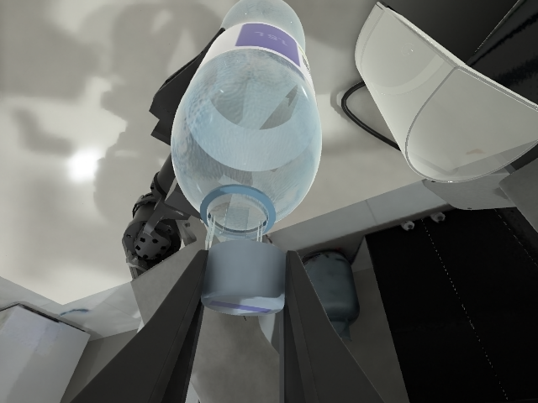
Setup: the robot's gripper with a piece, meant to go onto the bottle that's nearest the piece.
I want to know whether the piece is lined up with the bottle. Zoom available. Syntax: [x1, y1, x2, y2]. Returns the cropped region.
[190, 180, 330, 320]
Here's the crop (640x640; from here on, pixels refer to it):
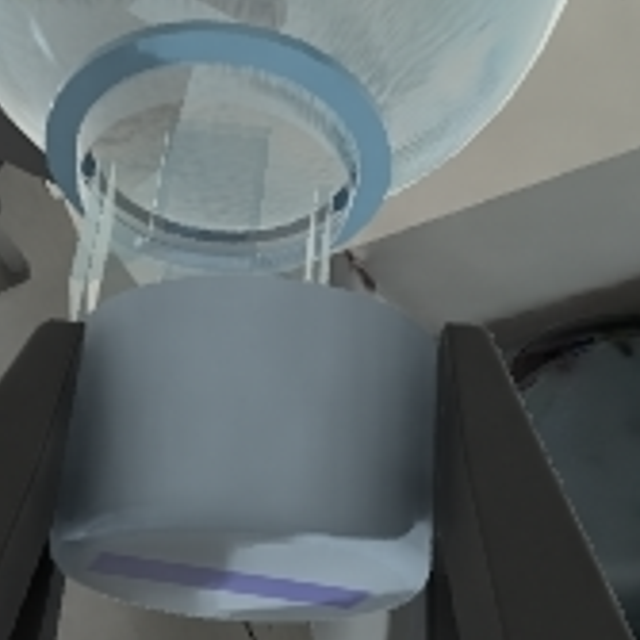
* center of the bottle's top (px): (196, 323)
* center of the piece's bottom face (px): (260, 356)
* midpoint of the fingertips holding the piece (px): (260, 365)
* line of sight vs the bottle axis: 54.0°
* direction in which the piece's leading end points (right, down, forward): [0.04, -0.83, 0.56]
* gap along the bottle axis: 5.7 mm
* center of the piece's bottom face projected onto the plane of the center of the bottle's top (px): (265, 298)
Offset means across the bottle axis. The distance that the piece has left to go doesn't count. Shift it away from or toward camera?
Away
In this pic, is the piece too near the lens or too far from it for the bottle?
Too near
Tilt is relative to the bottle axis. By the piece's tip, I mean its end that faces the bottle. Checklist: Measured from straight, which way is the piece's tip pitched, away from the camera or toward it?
The tip is pitched 11.9° toward the camera.
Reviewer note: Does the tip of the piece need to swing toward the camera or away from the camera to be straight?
The tip needs to swing 11.9° away from the camera.
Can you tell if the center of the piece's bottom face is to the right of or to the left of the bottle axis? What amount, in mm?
right, 5.5 mm
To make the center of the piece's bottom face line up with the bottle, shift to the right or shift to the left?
left
